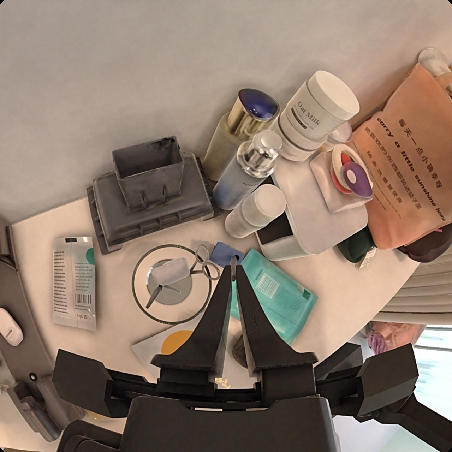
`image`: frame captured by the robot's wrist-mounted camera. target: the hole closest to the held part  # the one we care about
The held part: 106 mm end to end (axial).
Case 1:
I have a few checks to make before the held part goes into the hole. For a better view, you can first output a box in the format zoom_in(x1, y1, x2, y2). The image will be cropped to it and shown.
zoom_in(200, 210, 300, 310)
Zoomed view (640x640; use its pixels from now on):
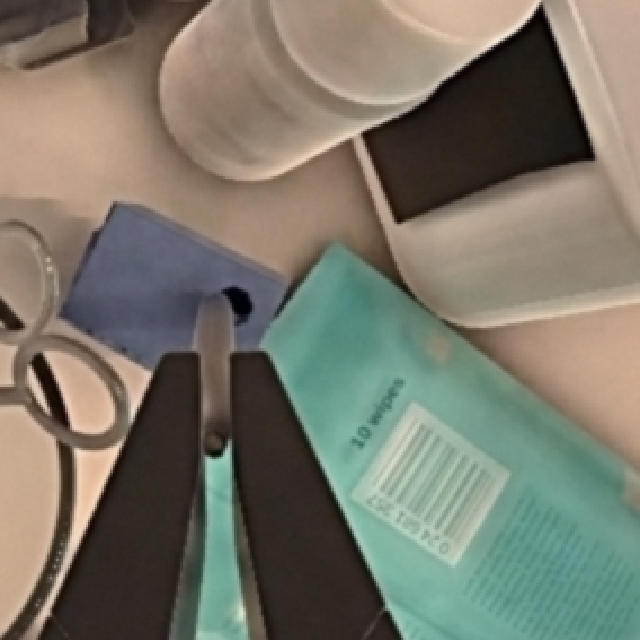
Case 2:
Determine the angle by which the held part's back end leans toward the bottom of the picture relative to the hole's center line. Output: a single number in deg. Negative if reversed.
4
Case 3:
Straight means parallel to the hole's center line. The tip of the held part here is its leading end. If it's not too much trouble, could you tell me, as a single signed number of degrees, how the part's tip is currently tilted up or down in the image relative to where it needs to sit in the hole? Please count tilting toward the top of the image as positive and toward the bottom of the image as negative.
+4°
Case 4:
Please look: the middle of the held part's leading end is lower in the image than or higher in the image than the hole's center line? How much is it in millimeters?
0.1 mm higher
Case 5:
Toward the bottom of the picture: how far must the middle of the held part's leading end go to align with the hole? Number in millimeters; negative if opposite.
0.1
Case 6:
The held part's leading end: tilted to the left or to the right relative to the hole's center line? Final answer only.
Left
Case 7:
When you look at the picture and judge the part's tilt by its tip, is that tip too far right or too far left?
The tip is too far left.
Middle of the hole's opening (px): (233,306)
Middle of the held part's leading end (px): (215,306)
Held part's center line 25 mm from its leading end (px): (216,328)
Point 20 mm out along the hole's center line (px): (226,314)
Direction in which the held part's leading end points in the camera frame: [0.03, 0.01, 1.00]
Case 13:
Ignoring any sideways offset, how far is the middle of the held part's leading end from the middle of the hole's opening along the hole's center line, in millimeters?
Hard to tell when looking along the axis: roughly 0 to 10 mm. A side view would settle it.
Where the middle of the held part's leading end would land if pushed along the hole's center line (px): (216,305)
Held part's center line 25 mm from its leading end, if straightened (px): (204,316)
